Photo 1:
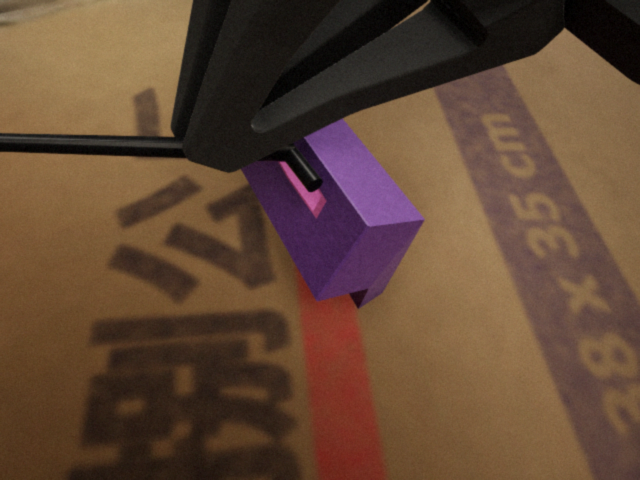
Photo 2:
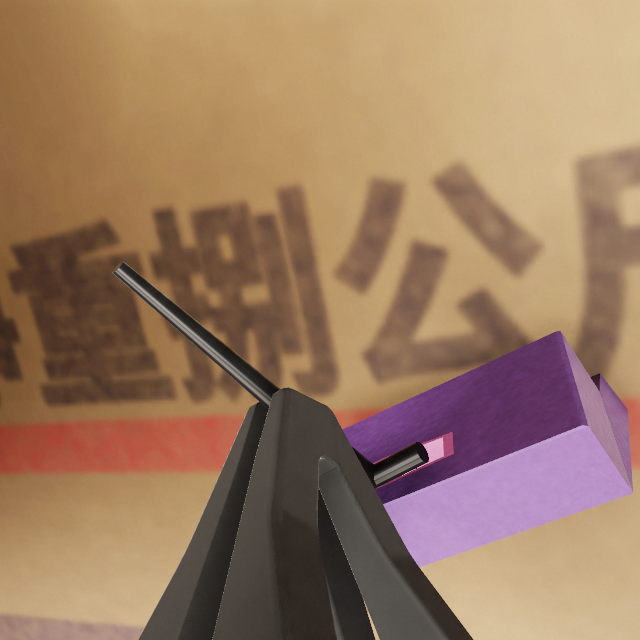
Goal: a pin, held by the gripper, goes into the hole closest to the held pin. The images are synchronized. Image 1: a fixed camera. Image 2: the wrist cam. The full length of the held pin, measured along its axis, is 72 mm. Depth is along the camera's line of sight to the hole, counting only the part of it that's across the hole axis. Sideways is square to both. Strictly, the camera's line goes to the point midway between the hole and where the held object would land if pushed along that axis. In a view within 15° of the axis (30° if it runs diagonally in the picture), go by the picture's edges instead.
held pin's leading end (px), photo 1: (294, 150)
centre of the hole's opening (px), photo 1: (293, 168)
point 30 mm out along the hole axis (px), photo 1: (194, 169)
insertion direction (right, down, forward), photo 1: [0.79, -0.11, 0.61]
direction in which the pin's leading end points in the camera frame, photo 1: [0.71, -0.13, 0.69]
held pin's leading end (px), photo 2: (376, 485)
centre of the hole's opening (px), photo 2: (386, 470)
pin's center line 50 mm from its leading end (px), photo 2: (210, 344)
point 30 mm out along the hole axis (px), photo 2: (308, 380)
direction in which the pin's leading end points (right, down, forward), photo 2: [0.66, 0.62, 0.42]
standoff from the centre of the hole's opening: 0.003 m
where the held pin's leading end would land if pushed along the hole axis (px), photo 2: (383, 493)
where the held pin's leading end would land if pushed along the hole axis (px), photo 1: (302, 150)
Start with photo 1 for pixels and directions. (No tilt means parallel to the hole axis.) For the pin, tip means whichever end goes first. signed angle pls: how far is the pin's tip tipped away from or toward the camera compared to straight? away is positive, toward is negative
+6.7°
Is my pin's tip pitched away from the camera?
Yes.
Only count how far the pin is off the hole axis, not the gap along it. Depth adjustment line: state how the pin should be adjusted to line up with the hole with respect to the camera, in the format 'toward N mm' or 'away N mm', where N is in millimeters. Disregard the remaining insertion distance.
away 5 mm
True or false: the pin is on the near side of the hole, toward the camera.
True
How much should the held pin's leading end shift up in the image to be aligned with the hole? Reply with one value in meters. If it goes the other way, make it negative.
-0.005
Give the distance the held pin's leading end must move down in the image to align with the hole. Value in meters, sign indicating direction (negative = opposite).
0.005
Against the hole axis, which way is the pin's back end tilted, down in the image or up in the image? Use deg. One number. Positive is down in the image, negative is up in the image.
0.0
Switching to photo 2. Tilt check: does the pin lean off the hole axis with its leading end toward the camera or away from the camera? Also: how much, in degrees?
away, 1.1°
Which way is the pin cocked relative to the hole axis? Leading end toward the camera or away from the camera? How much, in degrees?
away, 1.1°
